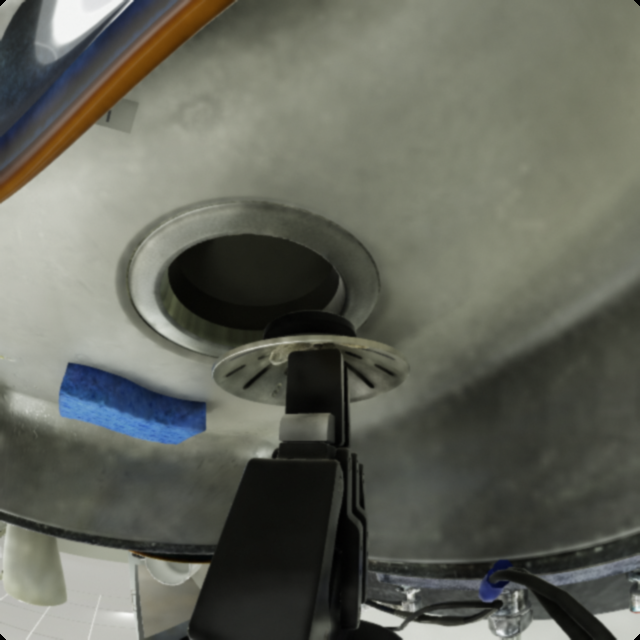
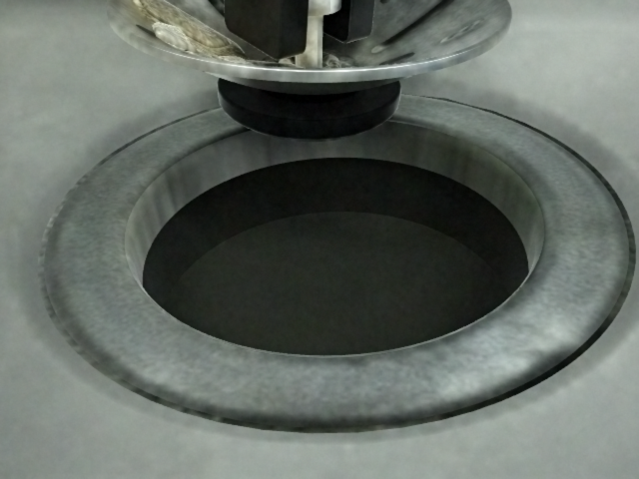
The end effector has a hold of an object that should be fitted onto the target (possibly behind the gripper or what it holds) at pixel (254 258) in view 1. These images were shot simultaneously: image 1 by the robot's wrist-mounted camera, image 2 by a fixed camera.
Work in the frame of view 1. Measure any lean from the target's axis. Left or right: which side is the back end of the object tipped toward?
Left
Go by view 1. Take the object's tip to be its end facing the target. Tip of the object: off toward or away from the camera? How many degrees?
Toward, 3°
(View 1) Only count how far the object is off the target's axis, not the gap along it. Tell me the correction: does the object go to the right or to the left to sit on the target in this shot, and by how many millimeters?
To the left, 26 millimeters
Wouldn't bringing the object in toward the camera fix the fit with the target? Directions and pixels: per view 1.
Yes
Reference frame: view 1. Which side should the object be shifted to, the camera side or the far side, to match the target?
The camera side, 5 mm.
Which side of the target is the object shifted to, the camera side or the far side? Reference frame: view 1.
The far side, 5 mm.
